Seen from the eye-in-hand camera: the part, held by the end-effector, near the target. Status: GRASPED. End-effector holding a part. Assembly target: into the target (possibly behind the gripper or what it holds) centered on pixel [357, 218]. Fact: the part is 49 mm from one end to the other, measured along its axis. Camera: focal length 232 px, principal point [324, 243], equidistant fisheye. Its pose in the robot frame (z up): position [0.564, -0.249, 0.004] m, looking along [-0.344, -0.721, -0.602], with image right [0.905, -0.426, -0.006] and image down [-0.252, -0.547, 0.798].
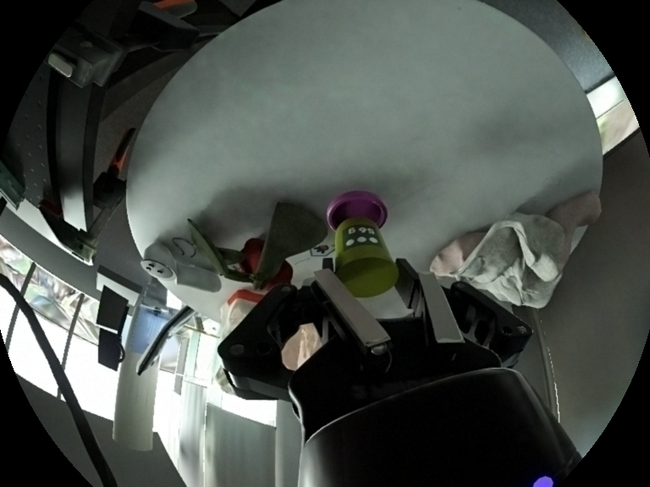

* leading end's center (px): [357, 233]
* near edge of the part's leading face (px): [355, 216]
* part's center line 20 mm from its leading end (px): [359, 250]
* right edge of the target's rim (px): [383, 215]
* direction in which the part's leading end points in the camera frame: [0.00, -0.69, 0.72]
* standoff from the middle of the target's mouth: 0.50 cm
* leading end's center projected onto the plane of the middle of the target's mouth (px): [356, 228]
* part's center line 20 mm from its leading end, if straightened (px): [359, 252]
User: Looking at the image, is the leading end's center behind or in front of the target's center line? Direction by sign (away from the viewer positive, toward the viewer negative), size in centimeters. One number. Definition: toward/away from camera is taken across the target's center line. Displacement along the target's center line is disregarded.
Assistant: +1.28
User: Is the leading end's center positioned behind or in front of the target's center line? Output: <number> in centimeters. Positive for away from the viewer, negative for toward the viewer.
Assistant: +1.28
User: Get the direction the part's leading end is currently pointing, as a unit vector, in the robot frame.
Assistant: [-0.07, -0.14, -0.99]
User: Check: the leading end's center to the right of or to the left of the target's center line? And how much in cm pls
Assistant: 0.18 cm left
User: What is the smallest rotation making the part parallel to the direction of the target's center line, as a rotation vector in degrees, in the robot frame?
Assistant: [8, -4, 0]
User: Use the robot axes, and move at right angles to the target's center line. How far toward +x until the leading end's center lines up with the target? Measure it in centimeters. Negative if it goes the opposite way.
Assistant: +0.50
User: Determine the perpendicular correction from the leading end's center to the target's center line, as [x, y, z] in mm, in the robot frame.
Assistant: [5.0, 11.9, 0.0]
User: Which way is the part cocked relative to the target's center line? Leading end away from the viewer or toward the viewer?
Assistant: away
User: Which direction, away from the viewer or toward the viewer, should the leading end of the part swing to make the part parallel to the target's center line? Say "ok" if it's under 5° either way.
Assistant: toward
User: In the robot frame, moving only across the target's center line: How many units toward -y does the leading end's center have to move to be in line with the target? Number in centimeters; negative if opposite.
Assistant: -1.19
